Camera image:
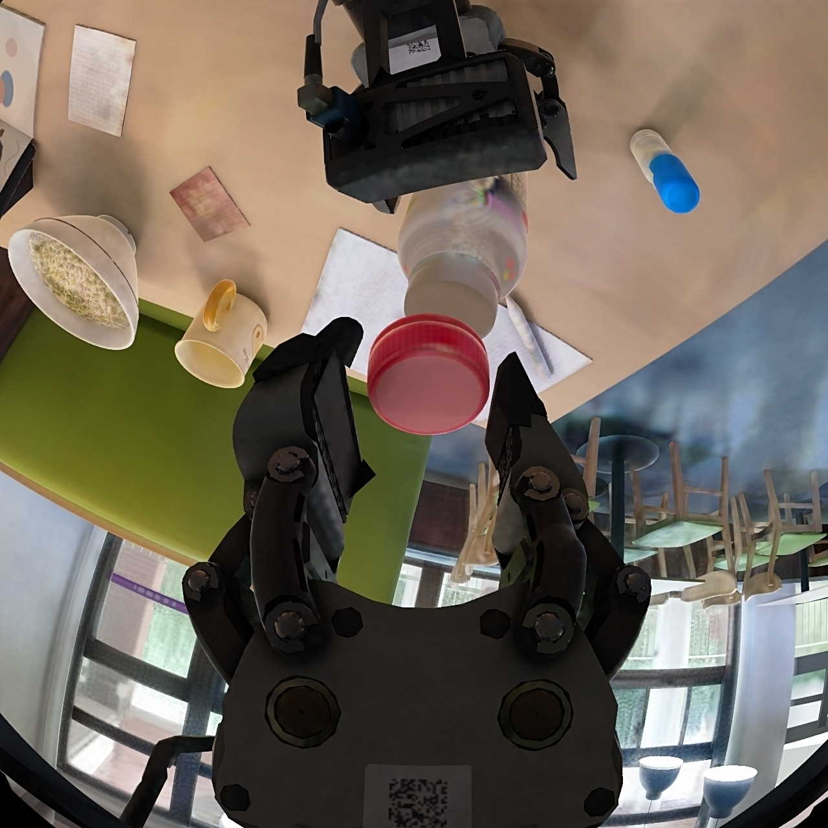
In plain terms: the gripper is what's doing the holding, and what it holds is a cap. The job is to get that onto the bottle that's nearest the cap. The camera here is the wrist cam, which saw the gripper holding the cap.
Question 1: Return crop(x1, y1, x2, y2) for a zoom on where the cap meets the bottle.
crop(320, 200, 550, 430)
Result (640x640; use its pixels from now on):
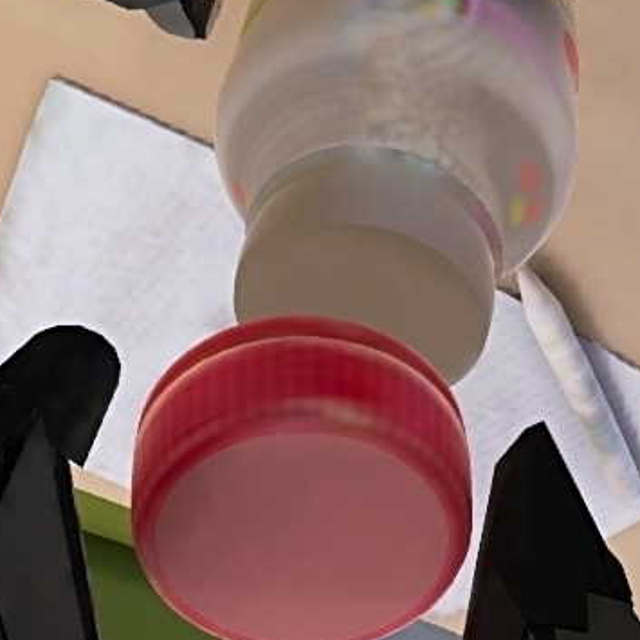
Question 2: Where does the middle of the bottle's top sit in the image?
[358, 321]
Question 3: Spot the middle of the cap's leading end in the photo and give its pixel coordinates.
[301, 451]
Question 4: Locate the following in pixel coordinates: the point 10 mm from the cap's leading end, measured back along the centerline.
[301, 504]
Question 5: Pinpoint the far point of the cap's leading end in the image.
[283, 567]
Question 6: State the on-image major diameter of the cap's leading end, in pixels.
328
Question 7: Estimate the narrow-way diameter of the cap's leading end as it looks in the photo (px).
254
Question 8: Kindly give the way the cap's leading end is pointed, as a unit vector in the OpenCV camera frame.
[0.02, -0.72, 0.69]
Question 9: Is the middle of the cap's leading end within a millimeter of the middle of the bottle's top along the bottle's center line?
No
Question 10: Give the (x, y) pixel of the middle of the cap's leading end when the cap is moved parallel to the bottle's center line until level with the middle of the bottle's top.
[338, 291]
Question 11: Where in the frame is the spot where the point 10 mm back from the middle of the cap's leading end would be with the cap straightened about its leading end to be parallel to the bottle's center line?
[286, 516]
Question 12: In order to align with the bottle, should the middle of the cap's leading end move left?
No
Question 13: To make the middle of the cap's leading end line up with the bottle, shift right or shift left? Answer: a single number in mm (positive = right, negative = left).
3.8
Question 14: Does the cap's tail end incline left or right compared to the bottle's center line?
Right
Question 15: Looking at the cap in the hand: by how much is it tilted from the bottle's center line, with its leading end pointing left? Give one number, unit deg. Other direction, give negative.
8
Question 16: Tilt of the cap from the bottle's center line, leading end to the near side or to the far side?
Far side
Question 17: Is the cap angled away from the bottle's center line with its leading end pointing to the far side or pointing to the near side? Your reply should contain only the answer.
Far side
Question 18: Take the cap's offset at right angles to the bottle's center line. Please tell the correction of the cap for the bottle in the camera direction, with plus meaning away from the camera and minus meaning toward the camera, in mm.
+5.2 mm
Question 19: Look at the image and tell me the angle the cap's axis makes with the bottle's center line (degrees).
17
